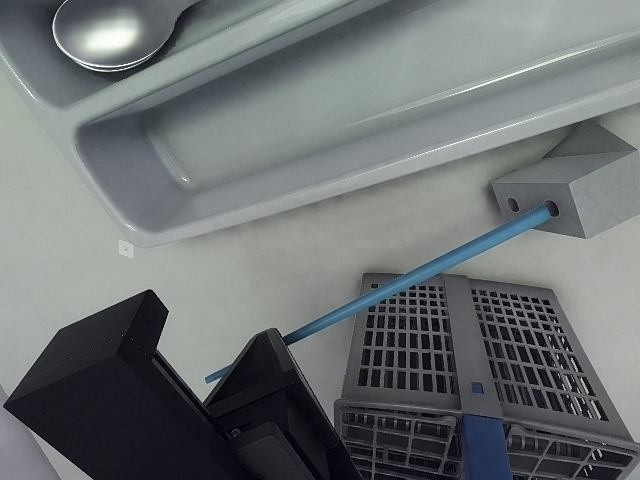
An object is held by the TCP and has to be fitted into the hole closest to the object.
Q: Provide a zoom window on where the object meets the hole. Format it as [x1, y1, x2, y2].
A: [490, 170, 590, 270]
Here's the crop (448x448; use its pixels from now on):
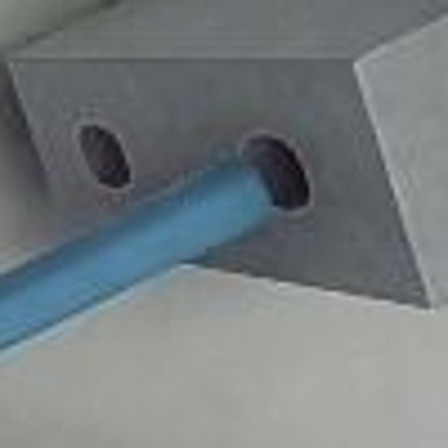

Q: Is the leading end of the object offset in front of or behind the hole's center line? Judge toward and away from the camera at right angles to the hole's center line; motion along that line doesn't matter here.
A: in front

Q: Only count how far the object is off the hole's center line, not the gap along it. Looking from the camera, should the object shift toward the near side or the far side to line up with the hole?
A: Far side

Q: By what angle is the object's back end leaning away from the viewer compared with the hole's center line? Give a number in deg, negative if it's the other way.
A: 0

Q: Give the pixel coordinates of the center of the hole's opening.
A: (275, 172)

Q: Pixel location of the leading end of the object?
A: (249, 188)

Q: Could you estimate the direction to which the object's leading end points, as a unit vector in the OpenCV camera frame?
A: [0.90, -0.44, 0.03]

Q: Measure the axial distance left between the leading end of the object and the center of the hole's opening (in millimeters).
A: 4.6 mm

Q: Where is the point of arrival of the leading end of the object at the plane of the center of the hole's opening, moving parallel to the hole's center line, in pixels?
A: (287, 170)

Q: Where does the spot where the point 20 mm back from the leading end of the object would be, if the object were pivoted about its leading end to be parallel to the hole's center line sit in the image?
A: (85, 268)
